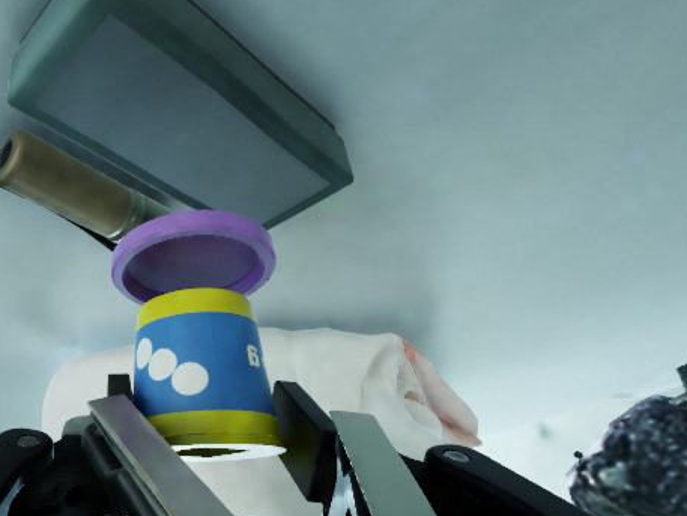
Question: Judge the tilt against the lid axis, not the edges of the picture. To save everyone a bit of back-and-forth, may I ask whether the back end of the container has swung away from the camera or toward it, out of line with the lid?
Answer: Away
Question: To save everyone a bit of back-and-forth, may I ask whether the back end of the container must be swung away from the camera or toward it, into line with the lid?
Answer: Toward
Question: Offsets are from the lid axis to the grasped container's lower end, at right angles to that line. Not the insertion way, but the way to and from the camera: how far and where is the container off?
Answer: 12.7 mm too far from the camera
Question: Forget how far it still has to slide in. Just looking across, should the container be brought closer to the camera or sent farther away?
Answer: closer
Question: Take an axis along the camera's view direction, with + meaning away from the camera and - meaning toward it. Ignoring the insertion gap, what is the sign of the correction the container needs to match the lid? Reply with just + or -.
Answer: -
